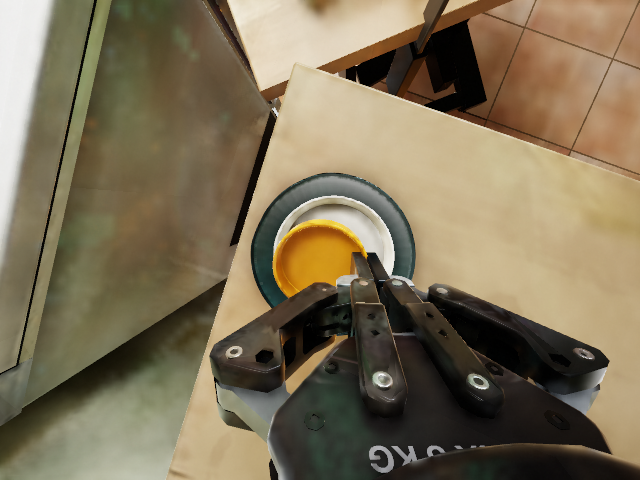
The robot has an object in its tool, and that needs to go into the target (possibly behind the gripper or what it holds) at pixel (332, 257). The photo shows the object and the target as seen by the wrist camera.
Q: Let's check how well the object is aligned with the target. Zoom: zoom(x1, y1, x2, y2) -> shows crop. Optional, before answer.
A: zoom(210, 170, 420, 380)
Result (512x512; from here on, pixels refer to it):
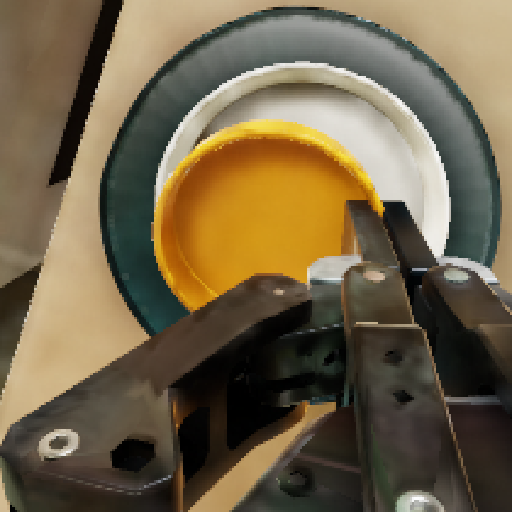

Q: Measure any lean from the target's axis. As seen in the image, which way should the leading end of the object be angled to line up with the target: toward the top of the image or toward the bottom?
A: bottom

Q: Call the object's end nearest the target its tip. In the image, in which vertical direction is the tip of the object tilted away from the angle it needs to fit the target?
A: Up

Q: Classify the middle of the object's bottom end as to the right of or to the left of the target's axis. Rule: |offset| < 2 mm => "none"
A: Left

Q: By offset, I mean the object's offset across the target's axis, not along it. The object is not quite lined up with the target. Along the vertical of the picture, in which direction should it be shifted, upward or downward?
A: Downward

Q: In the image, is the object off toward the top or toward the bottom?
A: Top

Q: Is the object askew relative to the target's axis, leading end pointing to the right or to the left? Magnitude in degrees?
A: Right, 1.8°

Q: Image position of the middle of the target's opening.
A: (298, 212)

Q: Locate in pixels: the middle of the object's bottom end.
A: (272, 223)

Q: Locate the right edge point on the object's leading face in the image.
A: (381, 225)

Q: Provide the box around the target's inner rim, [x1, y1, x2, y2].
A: [161, 72, 439, 345]

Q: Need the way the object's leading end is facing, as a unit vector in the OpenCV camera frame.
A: [0.08, -0.33, 0.94]

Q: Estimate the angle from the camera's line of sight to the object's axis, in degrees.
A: 24.5°

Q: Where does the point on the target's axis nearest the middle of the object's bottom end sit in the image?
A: (298, 235)

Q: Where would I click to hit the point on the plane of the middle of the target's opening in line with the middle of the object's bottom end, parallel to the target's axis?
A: (276, 202)
